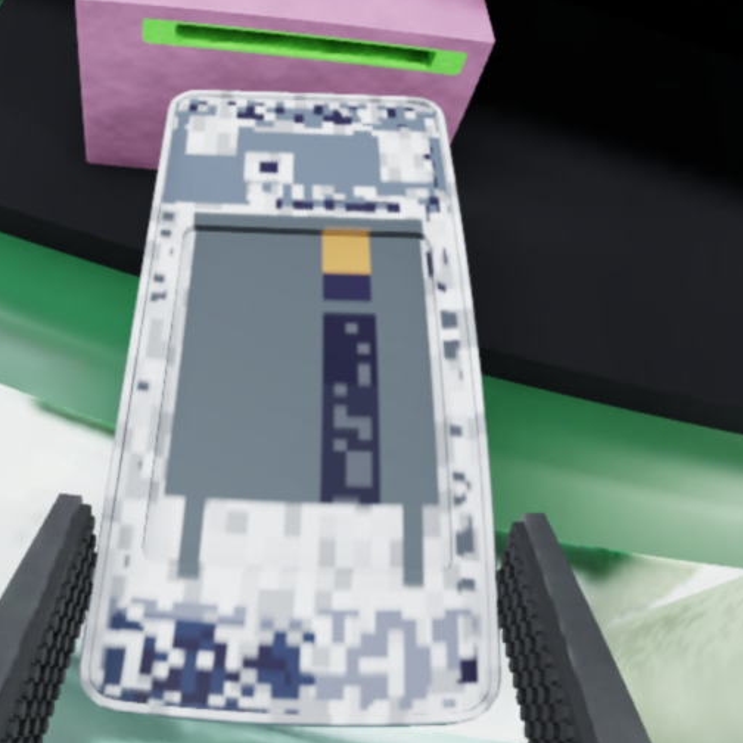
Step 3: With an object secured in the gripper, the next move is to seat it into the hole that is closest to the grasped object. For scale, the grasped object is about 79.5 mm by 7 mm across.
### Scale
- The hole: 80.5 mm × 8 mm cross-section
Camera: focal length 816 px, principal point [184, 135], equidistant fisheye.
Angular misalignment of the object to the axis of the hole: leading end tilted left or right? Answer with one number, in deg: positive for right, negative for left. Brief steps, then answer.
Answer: Leading end at [306, 100]
50 mm back along its center line: [306, 237]
If it were straight, that would be at [307, 245]
The difference has a component of 0.7 px left
At about 3.94 px/mm, that's 0.7 / 3.94 = 0.2 mm
Its back end leans asin(0.2 / 50) = 0° that way
=> 0
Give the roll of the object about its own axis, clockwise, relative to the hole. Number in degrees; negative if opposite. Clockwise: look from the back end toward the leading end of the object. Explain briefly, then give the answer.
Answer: Across its leading end, its midline runs from [184, 96] to [428, 104]
Matched to the hole, that would run from [184, 87] to [425, 114]
So it's rolled about 6° counterclockwise
=> -6
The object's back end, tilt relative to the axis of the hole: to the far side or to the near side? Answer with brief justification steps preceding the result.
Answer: Leading end at [306, 100]
50 mm back along its center line: [306, 237]
If it were straight, that would be at [307, 245]
The difference has a component of 7.8 px to the near side
At about 2.14 px/mm, that's 7.8 / 2.14 = 3.6 mm
Its back end leans asin(3.6 / 50) = 4° that way, so its leading end points to the far side
=> Near side
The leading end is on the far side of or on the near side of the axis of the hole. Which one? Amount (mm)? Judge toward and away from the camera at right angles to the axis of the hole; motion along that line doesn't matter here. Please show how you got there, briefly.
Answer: Leading end at [306, 100], hole at [306, 46]
Gap along the axis ≈ 18.8 mm
Pushed straight in, it lands at [306, 55]
Its miss has a component of 9.2 px to the far side
Scale that way ≈ 2.35 px/mm
Offset = 9.2 / 2.35 = 3.9 mm
=> 3.9 mm to the far side
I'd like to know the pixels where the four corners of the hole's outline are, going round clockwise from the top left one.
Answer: [176, 23], [436, 51], [429, 69], [175, 42]
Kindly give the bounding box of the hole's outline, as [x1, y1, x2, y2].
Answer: [175, 23, 436, 69]
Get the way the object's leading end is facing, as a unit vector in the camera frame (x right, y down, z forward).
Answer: [0.10, -0.71, 0.69]
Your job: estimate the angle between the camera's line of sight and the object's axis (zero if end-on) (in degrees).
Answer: 43
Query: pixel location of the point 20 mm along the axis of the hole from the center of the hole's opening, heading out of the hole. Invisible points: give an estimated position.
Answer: [307, 94]
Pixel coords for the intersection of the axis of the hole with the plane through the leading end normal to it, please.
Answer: [307, 91]
